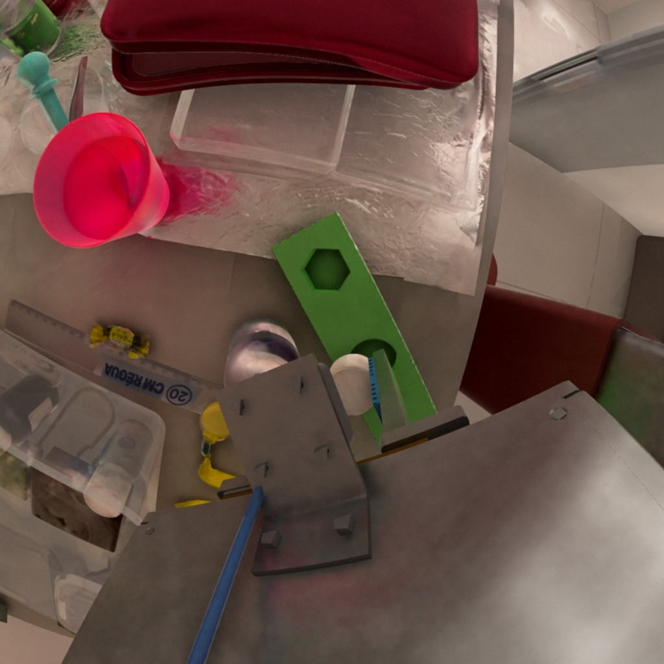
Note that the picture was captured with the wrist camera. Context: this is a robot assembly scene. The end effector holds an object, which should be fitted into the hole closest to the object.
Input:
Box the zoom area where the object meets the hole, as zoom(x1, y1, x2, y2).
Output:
zoom(290, 280, 420, 410)
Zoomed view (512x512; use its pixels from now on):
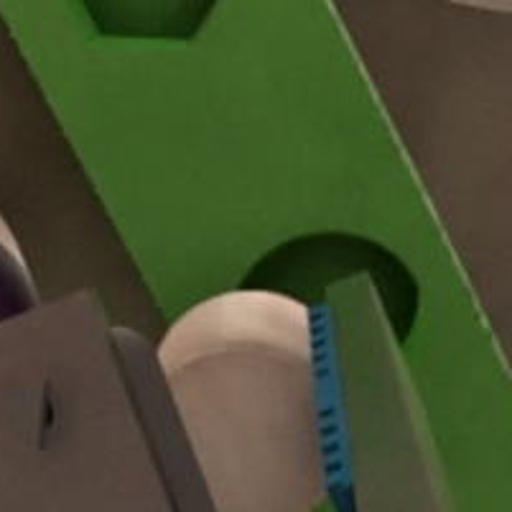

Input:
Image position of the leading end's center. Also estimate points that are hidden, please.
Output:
[248, 382]

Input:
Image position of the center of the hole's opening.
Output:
[327, 324]

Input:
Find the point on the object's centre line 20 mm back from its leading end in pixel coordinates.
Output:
[238, 434]

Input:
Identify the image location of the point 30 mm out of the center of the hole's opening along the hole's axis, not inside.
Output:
[328, 395]

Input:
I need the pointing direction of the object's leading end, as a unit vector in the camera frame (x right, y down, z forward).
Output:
[0.12, -0.20, 0.97]

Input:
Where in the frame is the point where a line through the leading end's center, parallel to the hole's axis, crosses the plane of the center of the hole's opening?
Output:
[255, 329]

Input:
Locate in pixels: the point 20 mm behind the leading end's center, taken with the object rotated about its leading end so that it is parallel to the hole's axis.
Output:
[241, 438]

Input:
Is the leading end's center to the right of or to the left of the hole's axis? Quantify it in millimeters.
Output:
Left, 11.1 mm

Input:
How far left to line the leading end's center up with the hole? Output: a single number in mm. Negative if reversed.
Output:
-11.1

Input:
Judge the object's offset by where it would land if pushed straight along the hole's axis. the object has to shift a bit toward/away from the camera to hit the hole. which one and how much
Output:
toward, 1.4 mm

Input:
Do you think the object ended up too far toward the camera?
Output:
No

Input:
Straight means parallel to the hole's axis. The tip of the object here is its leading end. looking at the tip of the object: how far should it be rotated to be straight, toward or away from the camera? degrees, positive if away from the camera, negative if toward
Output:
-1.6°

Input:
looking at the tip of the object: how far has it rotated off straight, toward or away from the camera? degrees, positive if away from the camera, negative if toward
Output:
+1.6°
